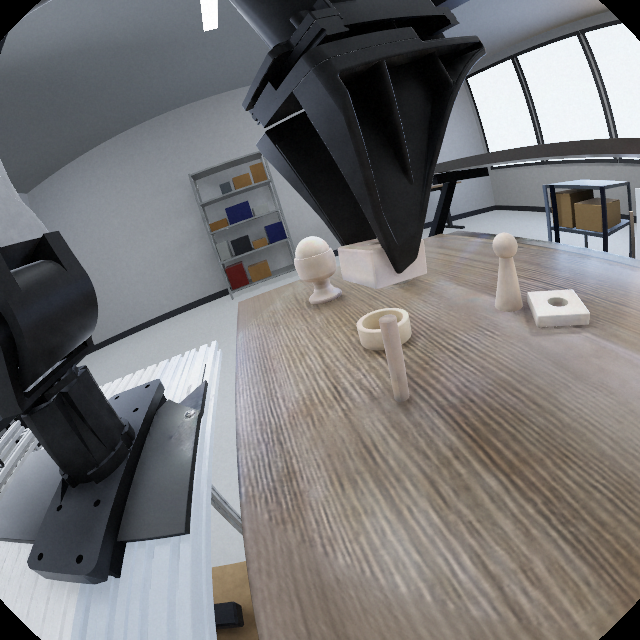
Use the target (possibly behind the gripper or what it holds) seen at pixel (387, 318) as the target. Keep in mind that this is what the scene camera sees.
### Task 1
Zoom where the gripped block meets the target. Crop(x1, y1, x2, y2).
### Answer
crop(340, 240, 470, 370)
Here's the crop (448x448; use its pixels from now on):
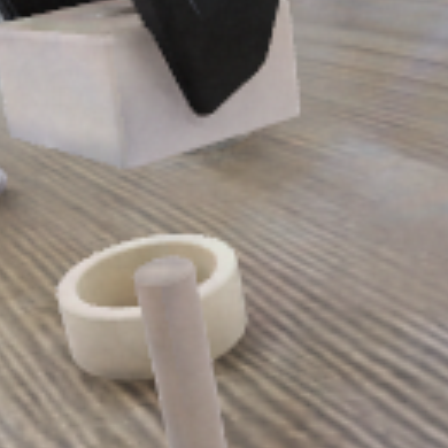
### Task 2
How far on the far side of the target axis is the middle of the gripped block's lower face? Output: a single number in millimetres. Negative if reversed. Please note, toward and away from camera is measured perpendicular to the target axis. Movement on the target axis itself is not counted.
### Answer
1
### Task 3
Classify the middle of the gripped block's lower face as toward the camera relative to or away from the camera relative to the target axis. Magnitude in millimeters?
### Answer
Away, 1 mm
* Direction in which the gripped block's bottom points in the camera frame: [0.18, 0.92, 0.35]
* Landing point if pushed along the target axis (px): (179, 263)
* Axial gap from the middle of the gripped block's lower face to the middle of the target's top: 21 mm
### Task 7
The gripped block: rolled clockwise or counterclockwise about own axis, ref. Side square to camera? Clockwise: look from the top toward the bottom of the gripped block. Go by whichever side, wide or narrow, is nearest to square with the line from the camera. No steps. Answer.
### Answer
Counterclockwise
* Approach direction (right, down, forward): [0.28, 0.89, 0.37]
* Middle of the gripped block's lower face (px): (149, 125)
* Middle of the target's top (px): (163, 268)
